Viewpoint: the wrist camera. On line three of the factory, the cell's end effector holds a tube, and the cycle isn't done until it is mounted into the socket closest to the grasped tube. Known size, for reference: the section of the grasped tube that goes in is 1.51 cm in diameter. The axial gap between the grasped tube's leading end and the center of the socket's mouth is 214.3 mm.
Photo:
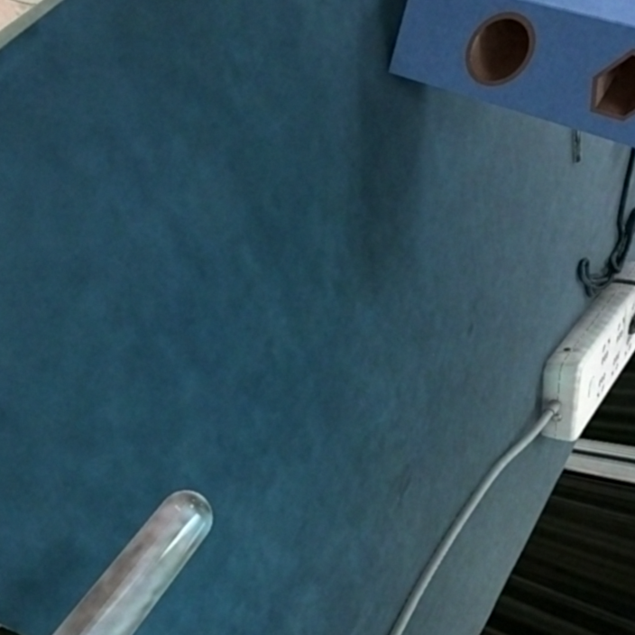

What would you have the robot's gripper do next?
Swing the tube's rear end 15 degrees toward the bottom of the picture, pivoting on its leading end. Shift the tube 4.0 mm left. Then guide it straight in.
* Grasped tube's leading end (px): x=200, y=498
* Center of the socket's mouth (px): x=498, y=51
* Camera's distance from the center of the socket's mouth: 27.2 cm
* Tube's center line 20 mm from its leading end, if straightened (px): x=160, y=555
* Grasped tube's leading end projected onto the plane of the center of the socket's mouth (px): x=507, y=56
